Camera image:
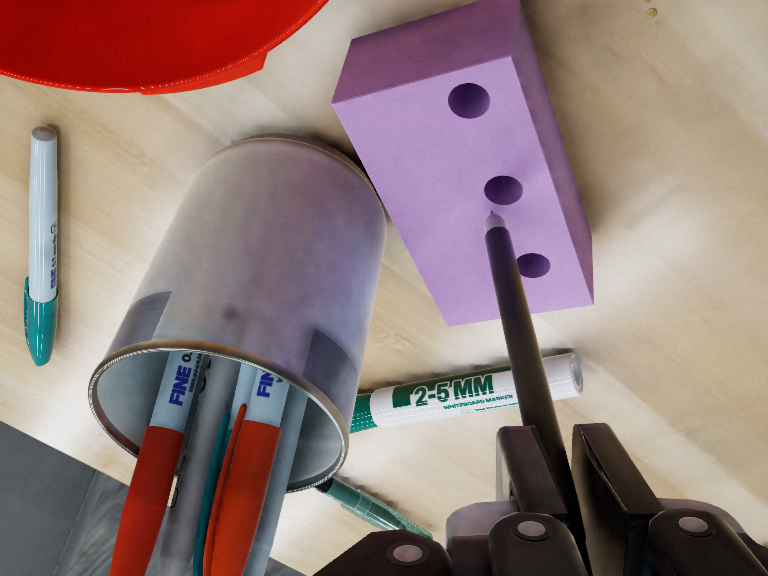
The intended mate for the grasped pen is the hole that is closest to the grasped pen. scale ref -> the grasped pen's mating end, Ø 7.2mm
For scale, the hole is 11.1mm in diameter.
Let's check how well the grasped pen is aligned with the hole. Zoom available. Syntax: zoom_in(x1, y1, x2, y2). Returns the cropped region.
zoom_in(390, 100, 570, 280)
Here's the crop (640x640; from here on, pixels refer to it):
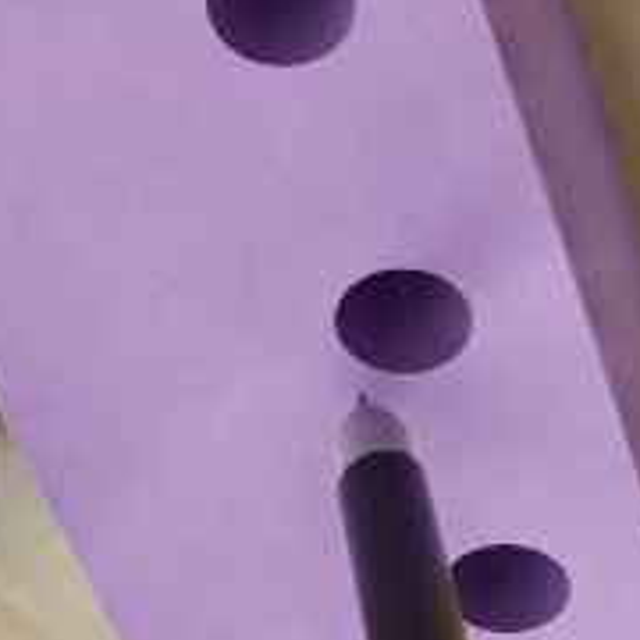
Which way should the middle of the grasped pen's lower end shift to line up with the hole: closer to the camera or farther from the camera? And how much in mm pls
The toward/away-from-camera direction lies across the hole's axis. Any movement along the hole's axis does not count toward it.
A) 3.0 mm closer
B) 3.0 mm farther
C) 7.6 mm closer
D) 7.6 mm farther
C
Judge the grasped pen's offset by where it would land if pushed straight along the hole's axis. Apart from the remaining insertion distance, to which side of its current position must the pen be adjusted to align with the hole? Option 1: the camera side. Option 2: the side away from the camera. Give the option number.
1
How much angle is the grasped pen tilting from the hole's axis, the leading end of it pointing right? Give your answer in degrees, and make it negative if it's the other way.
-9
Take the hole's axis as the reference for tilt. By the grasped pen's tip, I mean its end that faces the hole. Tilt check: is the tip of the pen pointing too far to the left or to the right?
left
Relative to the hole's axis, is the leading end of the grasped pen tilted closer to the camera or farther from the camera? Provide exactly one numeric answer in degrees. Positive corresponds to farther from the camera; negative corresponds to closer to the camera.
13
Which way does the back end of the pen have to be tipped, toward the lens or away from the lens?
Away from the lens
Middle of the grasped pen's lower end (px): (360, 395)
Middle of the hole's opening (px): (403, 322)
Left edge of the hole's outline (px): (334, 317)
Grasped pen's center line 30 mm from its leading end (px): (406, 594)
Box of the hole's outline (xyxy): [334, 268, 472, 373]
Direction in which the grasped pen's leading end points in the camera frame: [-0.01, -0.57, 0.82]
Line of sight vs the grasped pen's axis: 30°
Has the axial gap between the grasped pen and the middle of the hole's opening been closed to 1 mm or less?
Yes
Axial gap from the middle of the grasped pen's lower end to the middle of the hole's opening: 0.7 mm
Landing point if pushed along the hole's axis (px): (361, 389)
